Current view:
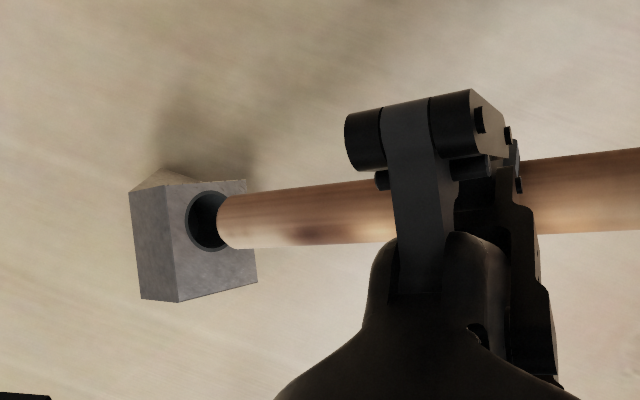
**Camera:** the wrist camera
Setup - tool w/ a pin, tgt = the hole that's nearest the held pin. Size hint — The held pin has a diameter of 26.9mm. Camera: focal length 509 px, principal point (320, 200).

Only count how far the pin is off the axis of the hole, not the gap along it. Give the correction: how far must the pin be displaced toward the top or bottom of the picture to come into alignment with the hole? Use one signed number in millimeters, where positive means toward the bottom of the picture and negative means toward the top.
-1.6 mm
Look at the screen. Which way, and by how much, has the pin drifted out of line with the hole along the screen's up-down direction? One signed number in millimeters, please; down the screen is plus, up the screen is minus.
+1.6 mm
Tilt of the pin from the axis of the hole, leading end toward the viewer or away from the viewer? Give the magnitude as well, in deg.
14.1° toward
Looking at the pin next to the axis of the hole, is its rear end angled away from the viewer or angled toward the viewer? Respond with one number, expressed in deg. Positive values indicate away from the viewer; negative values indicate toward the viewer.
+14.1
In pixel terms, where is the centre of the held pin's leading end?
(231, 222)
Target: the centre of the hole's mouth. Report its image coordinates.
(212, 221)
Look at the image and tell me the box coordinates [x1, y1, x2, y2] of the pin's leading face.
[214, 198, 246, 246]
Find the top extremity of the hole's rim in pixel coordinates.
(209, 193)
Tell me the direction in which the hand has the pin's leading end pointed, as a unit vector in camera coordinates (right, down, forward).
[-0.86, 0.09, 0.51]
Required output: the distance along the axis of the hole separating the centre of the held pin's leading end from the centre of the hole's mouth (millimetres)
17.3
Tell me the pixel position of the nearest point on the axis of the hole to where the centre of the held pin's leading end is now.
(231, 219)
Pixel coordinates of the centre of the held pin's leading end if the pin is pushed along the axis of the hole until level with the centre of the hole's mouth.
(211, 224)
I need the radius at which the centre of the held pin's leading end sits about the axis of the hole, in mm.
1.6
